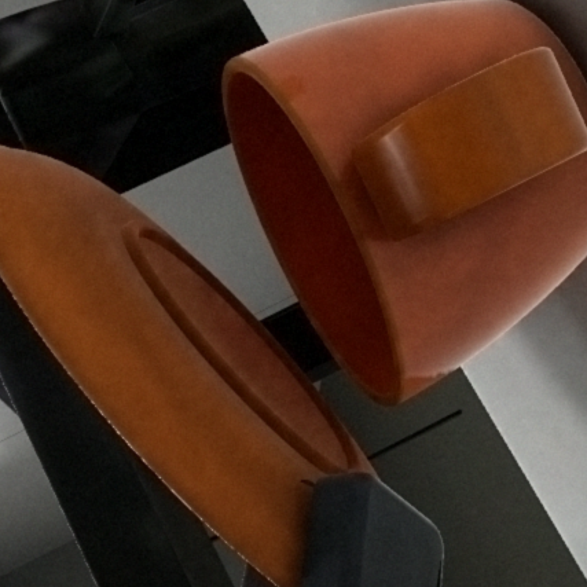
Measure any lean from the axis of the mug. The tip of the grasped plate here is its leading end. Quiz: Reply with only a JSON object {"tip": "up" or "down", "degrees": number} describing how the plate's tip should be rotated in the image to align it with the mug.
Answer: {"tip": "down", "degrees": 16}
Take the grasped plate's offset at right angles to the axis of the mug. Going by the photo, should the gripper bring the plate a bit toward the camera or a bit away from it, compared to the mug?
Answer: A bit away from the camera, 3 mm.
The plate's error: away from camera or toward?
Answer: Toward the camera.
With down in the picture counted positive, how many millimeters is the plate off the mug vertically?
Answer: 11 mm
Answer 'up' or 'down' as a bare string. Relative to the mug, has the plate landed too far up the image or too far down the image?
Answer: down
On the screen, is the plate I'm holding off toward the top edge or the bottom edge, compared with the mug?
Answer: bottom
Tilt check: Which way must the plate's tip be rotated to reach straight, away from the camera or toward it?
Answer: The tip must be rotated 15° away from the camera.
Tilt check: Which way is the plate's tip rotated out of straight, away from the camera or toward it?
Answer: The tip is rotated 15° toward the camera.
